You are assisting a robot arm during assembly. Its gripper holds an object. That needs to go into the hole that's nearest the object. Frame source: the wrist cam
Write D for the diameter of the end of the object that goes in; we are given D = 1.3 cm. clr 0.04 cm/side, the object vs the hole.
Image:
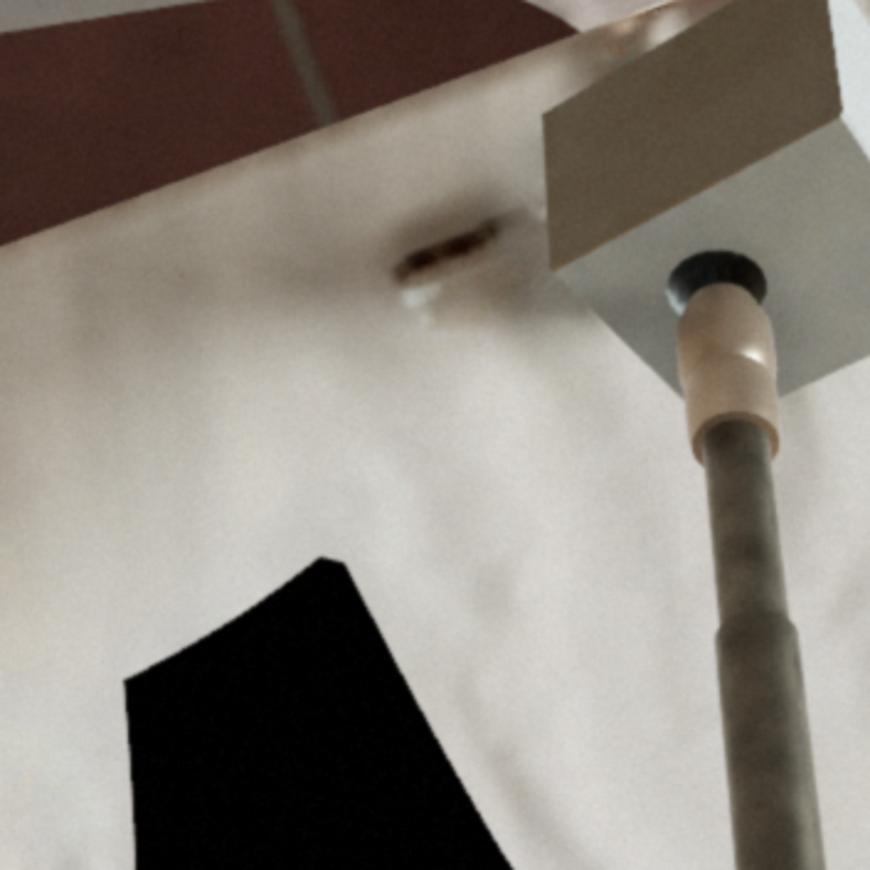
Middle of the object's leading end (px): (721, 307)
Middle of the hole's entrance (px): (716, 288)
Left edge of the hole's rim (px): (666, 292)
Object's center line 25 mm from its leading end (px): (735, 441)
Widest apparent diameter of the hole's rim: 100 px
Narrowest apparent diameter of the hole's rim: 74 px
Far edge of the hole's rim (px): (720, 325)
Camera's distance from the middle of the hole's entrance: 24.7 cm
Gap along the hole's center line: 2.9 mm
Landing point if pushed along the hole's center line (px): (719, 290)
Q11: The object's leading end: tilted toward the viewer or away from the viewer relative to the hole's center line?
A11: Away
